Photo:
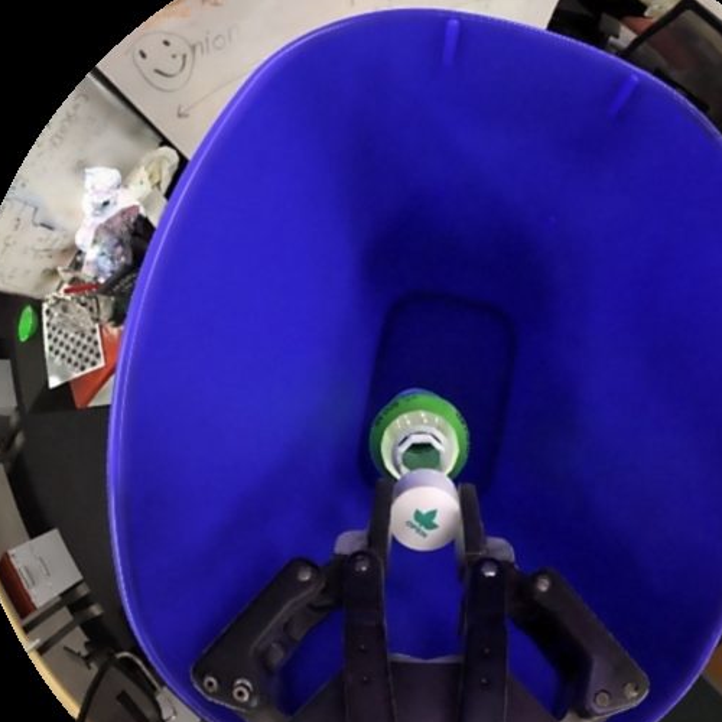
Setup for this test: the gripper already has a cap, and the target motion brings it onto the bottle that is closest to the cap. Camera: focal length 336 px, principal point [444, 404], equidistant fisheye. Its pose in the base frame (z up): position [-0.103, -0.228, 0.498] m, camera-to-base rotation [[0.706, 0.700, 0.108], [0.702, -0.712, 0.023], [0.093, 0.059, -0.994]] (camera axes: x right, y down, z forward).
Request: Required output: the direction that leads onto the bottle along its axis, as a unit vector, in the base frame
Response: [0.00, 0.00, -1.00]
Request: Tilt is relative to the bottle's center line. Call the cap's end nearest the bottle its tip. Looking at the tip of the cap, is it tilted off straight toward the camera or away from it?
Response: Toward
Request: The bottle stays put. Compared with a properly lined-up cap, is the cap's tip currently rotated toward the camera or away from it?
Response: The tip is rotated 4.9° toward the camera.
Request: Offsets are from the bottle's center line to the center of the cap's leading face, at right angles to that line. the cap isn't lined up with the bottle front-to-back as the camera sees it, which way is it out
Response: back, away from the camera
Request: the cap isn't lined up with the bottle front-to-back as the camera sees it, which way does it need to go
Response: forward, toward the camera
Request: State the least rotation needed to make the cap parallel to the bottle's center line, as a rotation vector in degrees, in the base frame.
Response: [-4, -3, 0]
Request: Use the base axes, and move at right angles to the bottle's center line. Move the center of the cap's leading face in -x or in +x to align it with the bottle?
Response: -x
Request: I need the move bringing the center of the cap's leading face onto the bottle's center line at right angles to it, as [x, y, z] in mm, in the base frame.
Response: [-10.0, 9.1, 0.0]
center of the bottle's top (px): [421, 463]
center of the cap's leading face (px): [424, 499]
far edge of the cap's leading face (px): [427, 527]
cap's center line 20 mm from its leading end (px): [425, 519]
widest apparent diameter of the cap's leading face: 66 px
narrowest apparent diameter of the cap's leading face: 59 px
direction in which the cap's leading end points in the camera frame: [-0.07, -0.15, 0.99]
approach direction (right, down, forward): [-0.09, -0.06, 0.99]
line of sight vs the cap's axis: 24.6°
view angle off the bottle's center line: 13.5°
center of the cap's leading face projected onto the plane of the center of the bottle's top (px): [423, 489]
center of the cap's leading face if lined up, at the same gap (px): [422, 470]
